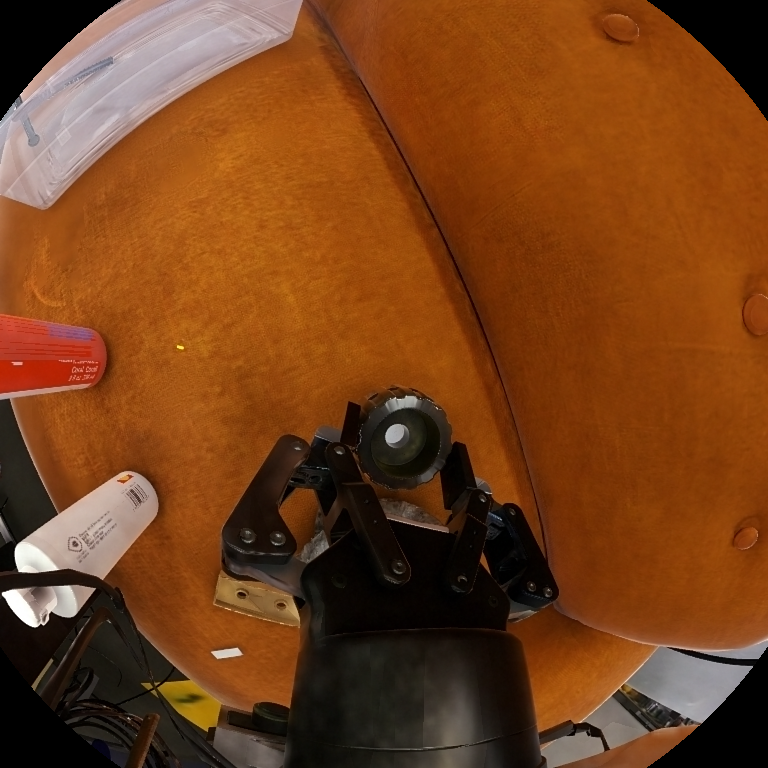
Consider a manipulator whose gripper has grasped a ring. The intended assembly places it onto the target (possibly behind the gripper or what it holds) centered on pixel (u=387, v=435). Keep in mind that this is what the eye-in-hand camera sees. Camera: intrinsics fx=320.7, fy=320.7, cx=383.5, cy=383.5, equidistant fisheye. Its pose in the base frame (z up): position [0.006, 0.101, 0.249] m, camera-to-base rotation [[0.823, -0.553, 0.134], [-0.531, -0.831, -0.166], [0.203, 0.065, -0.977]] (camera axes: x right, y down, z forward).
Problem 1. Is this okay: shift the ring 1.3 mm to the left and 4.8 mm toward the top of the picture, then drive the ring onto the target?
No. That move goes the wrong way. Move the ring 1.3 mm to the left and 4.8 mm toward the bottom of the picture. Then slide it straight on.
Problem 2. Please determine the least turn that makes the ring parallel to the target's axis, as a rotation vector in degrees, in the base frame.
[-2, 0, 0]
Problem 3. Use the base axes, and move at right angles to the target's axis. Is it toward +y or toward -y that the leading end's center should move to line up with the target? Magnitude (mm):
3.3 mm -y
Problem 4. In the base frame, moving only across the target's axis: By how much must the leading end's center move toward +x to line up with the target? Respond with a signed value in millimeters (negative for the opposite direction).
-3.7
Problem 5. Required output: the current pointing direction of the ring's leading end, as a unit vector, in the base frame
[0.00, 0.04, -1.00]
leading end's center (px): (392, 431)
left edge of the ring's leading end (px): (344, 433)
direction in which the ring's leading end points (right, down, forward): [-0.23, -0.10, 0.97]
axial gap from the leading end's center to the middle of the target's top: 8.5 mm
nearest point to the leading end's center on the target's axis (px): (390, 438)
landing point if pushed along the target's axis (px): (389, 428)
